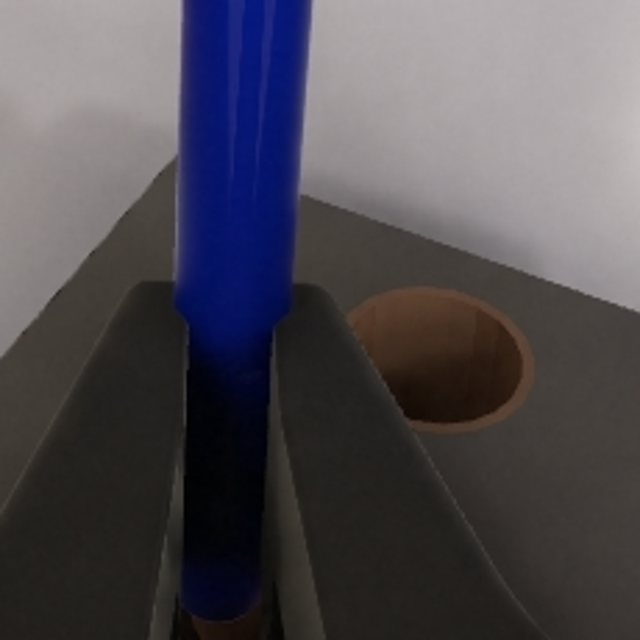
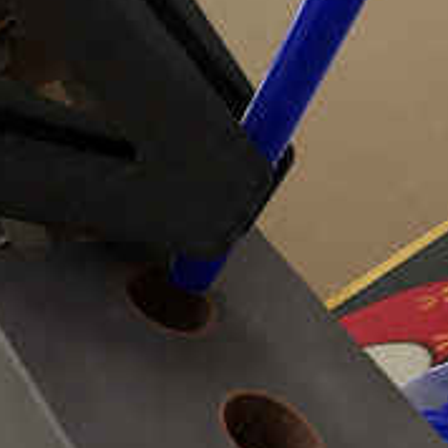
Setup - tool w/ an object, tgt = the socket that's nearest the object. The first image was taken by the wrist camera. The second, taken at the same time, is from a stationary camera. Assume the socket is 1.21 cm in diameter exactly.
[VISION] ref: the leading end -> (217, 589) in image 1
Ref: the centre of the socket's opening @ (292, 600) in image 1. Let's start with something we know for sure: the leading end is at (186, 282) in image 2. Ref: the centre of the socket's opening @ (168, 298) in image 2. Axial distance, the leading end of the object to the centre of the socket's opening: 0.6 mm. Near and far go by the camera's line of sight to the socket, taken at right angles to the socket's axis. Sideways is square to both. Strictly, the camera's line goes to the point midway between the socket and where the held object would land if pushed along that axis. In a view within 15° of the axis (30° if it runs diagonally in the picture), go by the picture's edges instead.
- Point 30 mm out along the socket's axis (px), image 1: (321, 205)
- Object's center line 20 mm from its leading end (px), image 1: (229, 353)
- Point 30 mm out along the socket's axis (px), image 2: (282, 115)
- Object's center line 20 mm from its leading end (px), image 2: (249, 161)
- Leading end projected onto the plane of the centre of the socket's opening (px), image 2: (184, 285)
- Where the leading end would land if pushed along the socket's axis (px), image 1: (217, 596)

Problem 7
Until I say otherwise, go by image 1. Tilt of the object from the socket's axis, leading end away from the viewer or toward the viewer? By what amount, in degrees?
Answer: 4° away

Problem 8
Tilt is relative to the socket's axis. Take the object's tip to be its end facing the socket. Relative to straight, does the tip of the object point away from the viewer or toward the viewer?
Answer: away
